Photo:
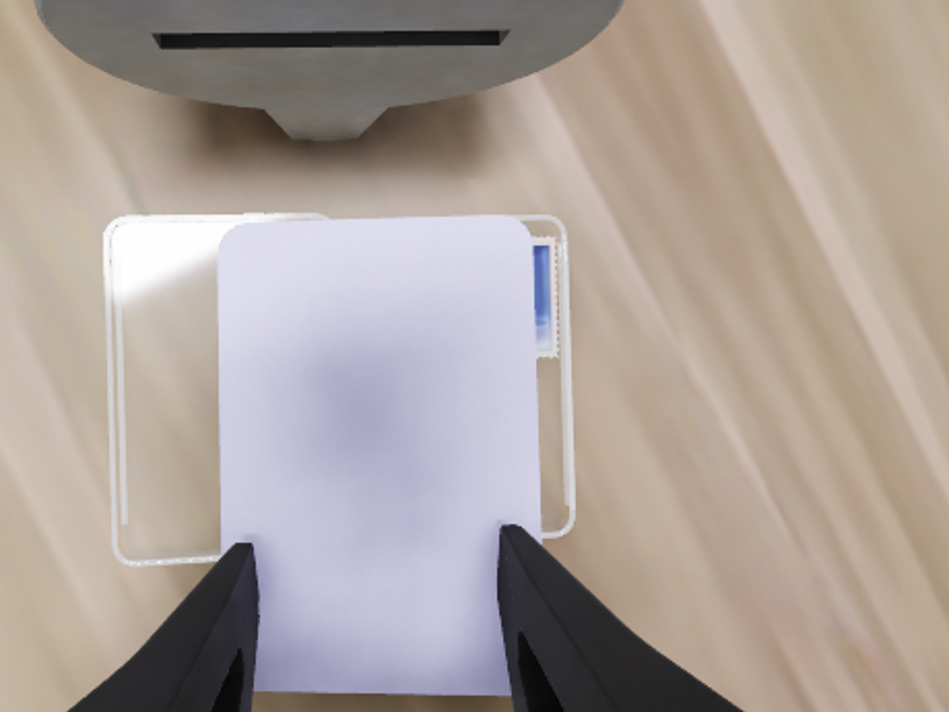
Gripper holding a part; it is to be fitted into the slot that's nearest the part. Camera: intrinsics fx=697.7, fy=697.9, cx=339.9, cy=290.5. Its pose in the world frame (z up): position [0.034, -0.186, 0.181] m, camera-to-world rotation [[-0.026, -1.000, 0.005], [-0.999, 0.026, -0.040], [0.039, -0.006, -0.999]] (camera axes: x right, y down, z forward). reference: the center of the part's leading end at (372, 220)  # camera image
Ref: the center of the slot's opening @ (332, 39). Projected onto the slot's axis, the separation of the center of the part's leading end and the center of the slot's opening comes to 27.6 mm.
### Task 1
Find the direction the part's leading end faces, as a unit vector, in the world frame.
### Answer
[1.00, -0.01, -0.03]
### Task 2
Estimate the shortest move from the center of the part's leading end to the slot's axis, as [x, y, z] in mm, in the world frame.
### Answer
[0.0, 6.1, 6.4]
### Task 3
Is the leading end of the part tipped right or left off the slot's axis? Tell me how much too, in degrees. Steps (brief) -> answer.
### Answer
Leading end at (372, 220)
50 mm back along its center line: (378, 525)
If it were straight, that would be at (380, 522)
The difference has a component of 1.6 px left
At about 6.1 px/mm, that's 1.6 / 6.1 = 0.3 mm
Its rear end leans asin(0.3 / 50) = 0° that way
=> 0°
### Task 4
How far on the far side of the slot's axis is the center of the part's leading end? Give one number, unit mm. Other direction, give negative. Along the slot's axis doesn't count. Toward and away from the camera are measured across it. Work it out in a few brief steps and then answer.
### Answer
Leading end at (372, 220), slot at (332, 39)
Gap along the axis ≈ 27.6 mm
Pushed straight in, it lands at (367, 53)
Its miss has a component of 15.0 px farther from the camera
Scale that way ≈ 2.2 px/mm
Offset = 15.0 / 2.2 = 6.8 mm
=> 6.8
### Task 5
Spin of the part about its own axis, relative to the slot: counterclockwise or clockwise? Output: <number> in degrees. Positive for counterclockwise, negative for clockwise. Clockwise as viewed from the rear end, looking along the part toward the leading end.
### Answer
6
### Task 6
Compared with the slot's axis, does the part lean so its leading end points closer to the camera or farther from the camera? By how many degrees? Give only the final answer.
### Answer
2° farther
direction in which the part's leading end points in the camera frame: [-0.02, -1.00, 0.04]
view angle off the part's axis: 82°
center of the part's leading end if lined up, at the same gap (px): (336, 216)
